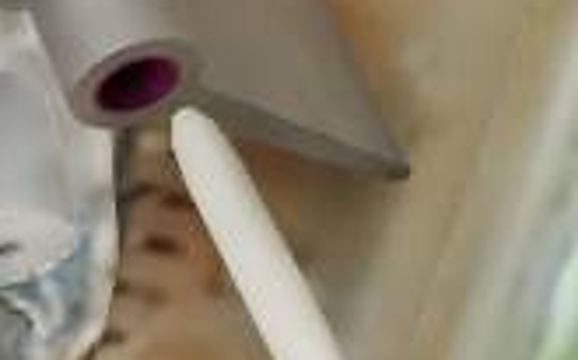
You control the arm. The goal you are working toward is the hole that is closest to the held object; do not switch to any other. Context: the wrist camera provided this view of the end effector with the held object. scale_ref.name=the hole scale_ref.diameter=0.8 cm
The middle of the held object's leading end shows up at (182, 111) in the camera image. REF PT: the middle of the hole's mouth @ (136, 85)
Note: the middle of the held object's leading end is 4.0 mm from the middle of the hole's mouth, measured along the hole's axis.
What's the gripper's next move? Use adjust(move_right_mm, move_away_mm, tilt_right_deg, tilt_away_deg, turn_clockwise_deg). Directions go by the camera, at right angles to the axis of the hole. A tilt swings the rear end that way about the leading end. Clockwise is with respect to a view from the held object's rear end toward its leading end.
adjust(-3.1, -1.5, -3, -3, 0)
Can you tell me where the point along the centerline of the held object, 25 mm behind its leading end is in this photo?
(289, 319)
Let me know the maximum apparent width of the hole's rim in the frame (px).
80 px
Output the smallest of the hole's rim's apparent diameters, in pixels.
42 px
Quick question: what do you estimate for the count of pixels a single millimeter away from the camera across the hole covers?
5.4
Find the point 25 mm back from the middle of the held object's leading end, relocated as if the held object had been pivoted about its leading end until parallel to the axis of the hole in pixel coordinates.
(275, 320)
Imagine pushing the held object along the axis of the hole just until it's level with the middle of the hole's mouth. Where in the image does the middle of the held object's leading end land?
(168, 80)
